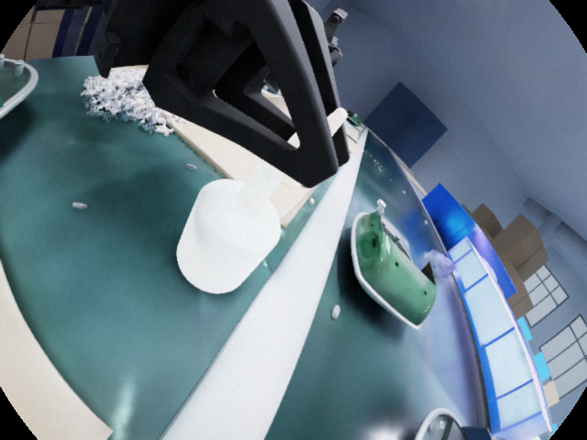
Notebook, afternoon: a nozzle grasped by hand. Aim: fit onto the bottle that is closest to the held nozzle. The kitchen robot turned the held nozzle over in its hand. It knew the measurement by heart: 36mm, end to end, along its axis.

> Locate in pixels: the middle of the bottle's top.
(269, 173)

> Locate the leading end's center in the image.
(287, 170)

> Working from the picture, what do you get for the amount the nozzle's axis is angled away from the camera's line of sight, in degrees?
59 degrees

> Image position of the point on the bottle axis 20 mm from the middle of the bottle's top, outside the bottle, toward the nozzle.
(296, 137)

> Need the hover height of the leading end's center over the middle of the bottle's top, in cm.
0.42 cm

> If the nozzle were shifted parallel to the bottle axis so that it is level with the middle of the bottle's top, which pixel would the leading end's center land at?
(282, 177)

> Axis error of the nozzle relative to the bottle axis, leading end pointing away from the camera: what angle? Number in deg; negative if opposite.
+8

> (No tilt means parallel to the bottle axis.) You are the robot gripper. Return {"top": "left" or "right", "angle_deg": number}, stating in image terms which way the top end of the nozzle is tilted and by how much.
{"top": "right", "angle_deg": 4}

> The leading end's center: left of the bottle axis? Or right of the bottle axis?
Right

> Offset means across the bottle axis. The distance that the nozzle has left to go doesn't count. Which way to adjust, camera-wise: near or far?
Near.

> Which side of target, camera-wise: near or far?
Far.

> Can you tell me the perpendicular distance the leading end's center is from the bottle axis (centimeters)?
0.70 cm
